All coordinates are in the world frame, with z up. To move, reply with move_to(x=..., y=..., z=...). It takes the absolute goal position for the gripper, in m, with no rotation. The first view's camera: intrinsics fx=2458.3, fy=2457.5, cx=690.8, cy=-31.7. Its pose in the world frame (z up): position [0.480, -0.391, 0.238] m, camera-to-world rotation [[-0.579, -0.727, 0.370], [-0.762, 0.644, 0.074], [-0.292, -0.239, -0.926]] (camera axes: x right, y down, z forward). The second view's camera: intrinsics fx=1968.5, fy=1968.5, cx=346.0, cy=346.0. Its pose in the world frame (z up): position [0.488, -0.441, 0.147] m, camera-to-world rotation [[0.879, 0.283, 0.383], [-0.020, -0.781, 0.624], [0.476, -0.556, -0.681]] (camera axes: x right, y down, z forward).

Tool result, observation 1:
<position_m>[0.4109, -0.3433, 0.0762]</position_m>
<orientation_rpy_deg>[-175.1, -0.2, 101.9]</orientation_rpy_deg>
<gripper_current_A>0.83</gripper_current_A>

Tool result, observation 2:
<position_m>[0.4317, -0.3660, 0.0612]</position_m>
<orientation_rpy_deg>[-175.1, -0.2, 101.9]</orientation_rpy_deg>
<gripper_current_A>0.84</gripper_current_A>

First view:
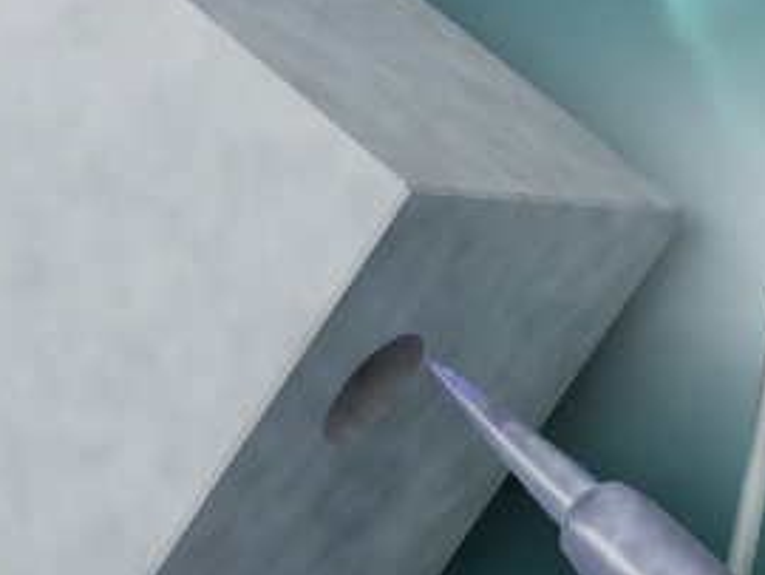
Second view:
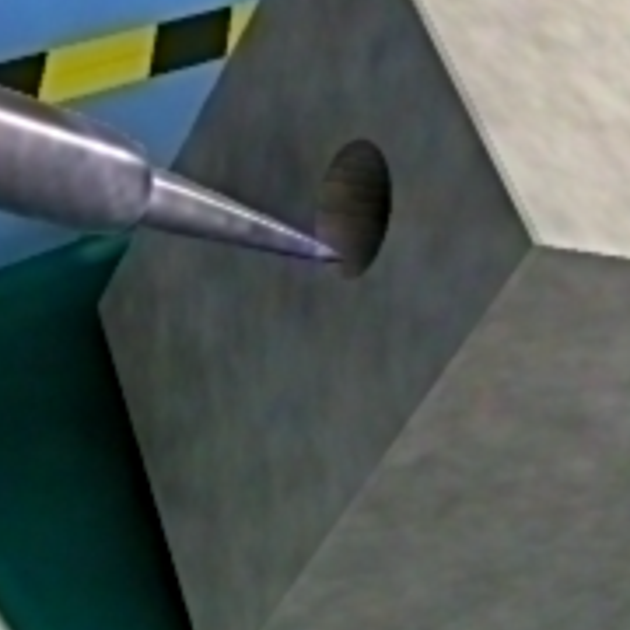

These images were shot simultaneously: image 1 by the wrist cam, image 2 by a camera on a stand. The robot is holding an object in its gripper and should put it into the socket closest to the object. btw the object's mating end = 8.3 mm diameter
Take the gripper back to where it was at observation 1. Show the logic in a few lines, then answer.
Now at [0.4317, -0.3660, 0.0612]
Move by [-0.0208, 0.0227, 0.0150]
x: 0.4317 - 0.0208 = 0.4109
y: -0.3660 + 0.0227 = -0.3433
z: 0.0612 + 0.0150 = 0.0762
Answer: move_to(x=0.4109, y=-0.3433, z=0.0762)
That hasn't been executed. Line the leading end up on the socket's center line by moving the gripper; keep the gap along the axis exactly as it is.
move_to(x=0.4306, y=-0.3614, z=0.0619)
